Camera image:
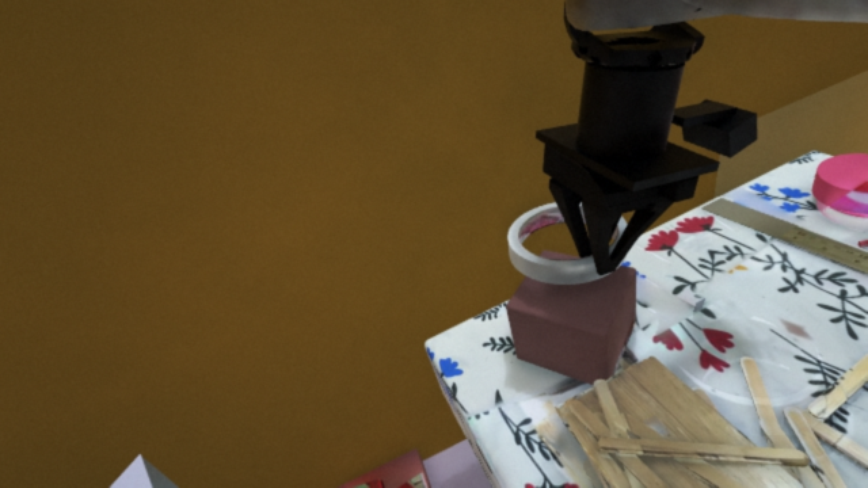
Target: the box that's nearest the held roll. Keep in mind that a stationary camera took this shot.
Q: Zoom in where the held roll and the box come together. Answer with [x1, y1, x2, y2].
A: [460, 150, 680, 370]
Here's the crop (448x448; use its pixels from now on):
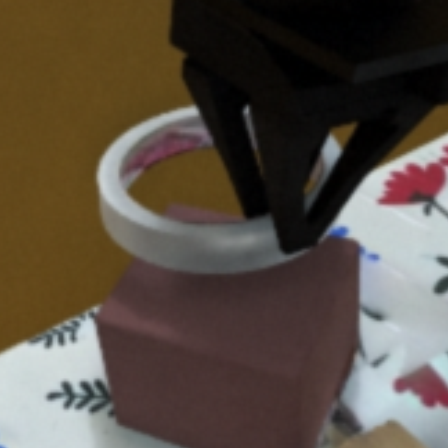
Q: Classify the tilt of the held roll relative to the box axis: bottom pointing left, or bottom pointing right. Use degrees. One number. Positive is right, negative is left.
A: -4
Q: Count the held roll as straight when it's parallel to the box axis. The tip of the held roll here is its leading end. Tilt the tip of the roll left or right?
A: Right
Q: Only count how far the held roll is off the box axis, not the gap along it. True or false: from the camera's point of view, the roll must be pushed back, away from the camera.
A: False
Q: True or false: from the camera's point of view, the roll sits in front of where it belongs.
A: False
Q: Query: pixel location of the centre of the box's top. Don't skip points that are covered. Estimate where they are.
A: (225, 277)
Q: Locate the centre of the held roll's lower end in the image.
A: (217, 198)
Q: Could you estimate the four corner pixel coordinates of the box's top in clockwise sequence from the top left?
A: (170, 200), (360, 238), (296, 375), (92, 317)
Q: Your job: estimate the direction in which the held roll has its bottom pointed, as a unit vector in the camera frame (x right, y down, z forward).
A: [0.17, 0.81, 0.57]
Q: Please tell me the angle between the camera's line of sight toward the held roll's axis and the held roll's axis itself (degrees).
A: 53
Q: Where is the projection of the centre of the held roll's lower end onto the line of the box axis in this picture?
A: (223, 253)
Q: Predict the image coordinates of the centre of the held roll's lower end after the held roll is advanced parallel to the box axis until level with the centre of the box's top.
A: (220, 222)
